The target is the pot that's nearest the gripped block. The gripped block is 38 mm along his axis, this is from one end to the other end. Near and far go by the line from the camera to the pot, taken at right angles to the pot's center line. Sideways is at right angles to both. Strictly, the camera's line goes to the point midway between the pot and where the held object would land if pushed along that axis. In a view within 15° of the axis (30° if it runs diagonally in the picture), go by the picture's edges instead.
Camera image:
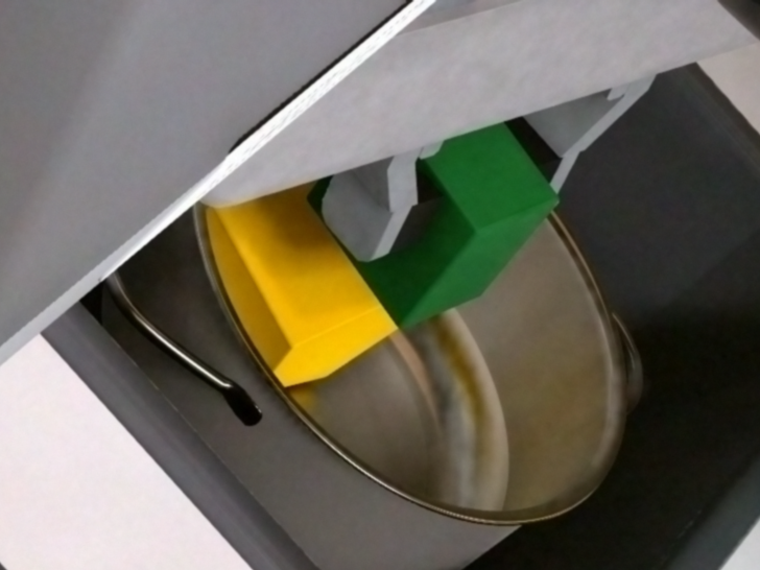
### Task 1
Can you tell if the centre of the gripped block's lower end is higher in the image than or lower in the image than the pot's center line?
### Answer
higher
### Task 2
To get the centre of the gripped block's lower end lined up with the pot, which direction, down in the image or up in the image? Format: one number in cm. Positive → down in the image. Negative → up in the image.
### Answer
+0.98
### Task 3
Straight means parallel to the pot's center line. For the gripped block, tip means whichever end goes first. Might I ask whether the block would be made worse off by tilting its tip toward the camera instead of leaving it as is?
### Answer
No
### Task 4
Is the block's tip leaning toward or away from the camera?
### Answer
It's leaning away from the camera.
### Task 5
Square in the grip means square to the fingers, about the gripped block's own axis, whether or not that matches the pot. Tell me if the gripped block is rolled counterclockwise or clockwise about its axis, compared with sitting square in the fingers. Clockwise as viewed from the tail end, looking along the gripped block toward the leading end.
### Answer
counterclockwise
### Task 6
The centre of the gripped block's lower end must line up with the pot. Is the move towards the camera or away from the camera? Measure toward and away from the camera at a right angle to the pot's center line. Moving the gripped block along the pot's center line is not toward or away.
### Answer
away
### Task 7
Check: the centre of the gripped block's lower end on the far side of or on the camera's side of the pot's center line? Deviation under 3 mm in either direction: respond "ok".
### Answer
camera's side
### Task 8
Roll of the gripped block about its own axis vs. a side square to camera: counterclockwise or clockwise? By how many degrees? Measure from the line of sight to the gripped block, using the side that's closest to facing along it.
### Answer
22 degrees clockwise
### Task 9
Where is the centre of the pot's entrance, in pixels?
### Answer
[418, 284]
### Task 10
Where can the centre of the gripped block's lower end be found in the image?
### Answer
[392, 247]
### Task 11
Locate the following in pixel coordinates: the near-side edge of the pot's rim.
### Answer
[292, 394]
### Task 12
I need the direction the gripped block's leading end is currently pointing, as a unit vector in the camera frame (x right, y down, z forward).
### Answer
[-0.45, 0.52, 0.73]
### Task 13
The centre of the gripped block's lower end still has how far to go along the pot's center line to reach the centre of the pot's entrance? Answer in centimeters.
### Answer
1.20 cm
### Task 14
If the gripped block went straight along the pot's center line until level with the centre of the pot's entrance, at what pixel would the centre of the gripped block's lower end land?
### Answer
[360, 276]
